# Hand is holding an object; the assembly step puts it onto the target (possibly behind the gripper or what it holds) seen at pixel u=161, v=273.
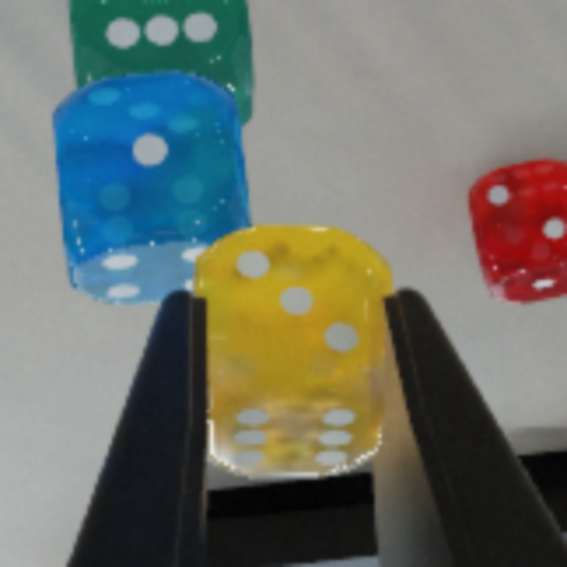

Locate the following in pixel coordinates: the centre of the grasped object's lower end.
(287, 271)

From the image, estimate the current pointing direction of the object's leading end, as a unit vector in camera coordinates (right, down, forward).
[-0.05, -0.83, 0.56]

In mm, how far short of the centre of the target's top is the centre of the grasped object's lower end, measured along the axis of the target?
2.3 mm

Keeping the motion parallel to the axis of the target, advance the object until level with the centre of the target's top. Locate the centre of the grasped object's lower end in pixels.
(283, 242)

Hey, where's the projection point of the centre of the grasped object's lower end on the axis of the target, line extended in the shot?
(164, 301)

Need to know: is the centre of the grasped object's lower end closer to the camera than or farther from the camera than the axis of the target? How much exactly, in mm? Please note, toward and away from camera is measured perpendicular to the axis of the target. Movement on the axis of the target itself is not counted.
closer, 3.1 mm

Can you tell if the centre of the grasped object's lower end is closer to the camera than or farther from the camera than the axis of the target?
closer

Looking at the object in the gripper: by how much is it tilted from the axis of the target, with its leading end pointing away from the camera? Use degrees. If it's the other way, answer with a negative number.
11

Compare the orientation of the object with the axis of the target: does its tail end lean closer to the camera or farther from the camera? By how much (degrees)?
closer, 11°
